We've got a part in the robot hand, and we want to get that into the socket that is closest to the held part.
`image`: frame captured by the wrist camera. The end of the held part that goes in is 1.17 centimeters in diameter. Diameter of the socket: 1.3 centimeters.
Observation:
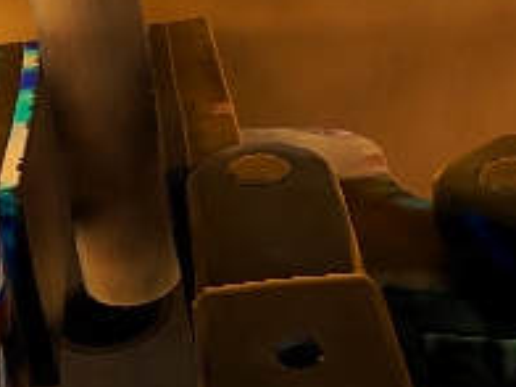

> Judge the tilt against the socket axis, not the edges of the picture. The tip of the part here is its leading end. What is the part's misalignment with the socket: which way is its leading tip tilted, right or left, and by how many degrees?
Left, 4 degrees
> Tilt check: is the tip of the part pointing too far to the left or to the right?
left
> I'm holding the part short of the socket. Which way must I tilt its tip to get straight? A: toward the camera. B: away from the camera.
B
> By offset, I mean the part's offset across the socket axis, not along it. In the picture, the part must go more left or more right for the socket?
More left
